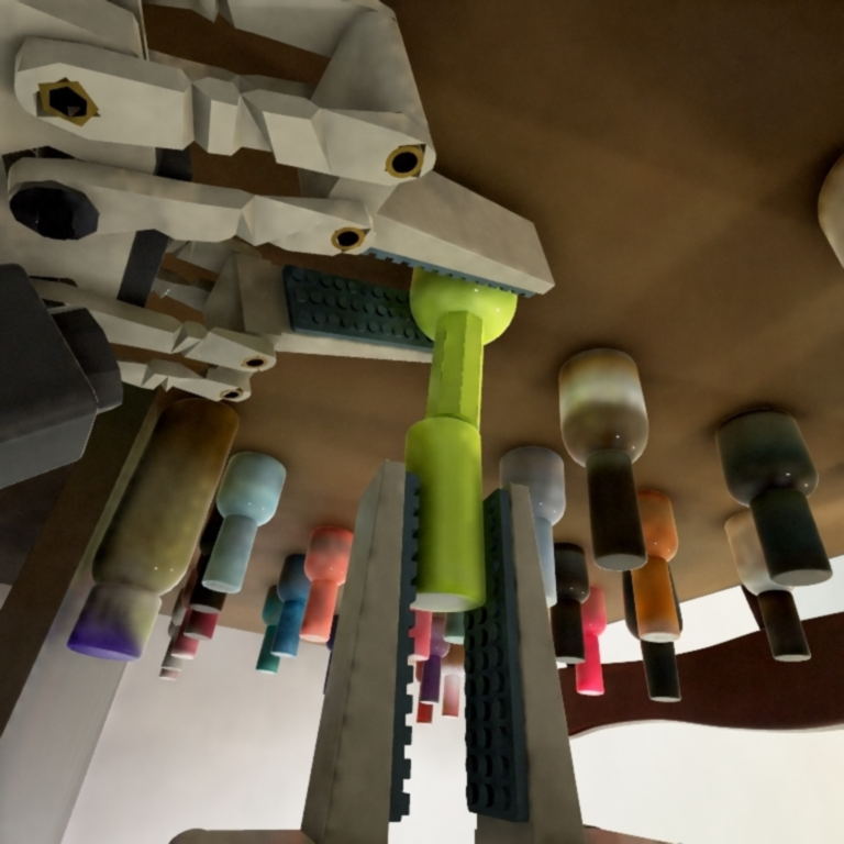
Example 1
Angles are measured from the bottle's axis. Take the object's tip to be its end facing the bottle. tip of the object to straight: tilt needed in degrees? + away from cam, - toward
+3°
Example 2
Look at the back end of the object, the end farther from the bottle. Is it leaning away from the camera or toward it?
Away
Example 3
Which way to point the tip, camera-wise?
Away from the camera.
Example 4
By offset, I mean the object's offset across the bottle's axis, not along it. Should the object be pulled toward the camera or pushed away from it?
pushed
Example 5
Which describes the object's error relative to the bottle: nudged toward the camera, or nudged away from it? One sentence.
It's nudged toward the camera.
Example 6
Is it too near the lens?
Yes
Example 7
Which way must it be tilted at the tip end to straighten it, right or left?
right
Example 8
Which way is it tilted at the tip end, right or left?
left
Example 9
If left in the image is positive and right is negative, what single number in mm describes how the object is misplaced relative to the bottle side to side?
+1.9 mm
